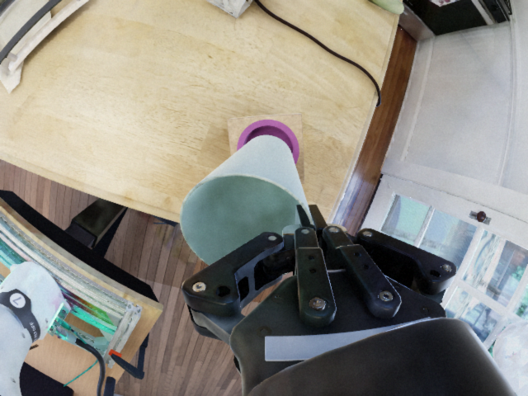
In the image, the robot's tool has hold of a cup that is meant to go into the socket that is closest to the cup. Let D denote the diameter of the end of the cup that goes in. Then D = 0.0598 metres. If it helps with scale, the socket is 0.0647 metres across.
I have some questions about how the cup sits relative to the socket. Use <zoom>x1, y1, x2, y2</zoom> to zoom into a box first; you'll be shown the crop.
<zoom>200, 60, 400, 260</zoom>
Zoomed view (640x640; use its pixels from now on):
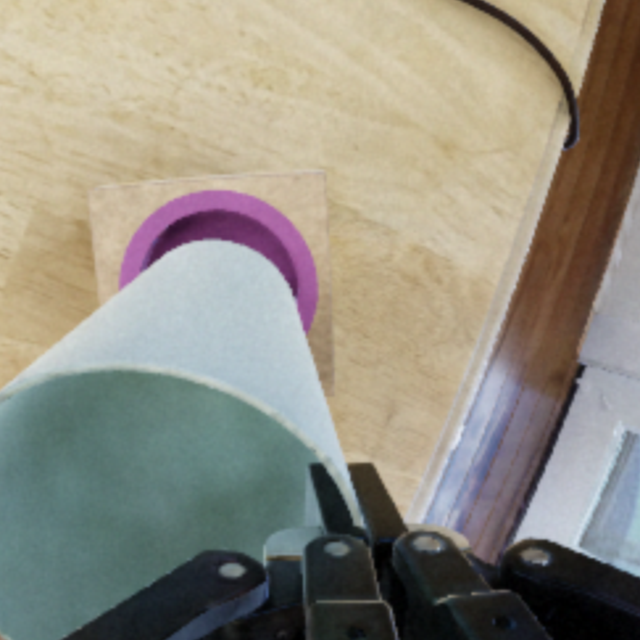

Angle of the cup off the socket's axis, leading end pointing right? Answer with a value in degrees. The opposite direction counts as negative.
1

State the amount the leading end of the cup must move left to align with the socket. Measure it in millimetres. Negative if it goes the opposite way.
3.8

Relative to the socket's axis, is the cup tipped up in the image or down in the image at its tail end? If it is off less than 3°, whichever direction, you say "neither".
down

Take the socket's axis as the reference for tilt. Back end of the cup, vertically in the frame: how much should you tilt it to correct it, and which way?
9°, up

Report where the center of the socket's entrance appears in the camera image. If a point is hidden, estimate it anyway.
(217, 290)

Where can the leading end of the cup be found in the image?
(215, 315)

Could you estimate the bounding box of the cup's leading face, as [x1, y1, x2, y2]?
[136, 238, 296, 387]

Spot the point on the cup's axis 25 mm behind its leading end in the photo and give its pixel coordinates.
(206, 345)

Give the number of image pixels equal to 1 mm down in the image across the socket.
2.4

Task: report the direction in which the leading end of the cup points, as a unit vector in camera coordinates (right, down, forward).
[0.13, -0.53, 0.84]

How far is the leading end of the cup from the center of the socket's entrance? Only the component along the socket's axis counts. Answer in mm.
Unclear from nearly end-on: probably 38 to 69 mm. A side view would settle it.

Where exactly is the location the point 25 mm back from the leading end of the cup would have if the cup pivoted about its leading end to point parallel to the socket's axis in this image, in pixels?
(207, 333)

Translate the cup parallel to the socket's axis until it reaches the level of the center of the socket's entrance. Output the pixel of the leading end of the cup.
(226, 292)
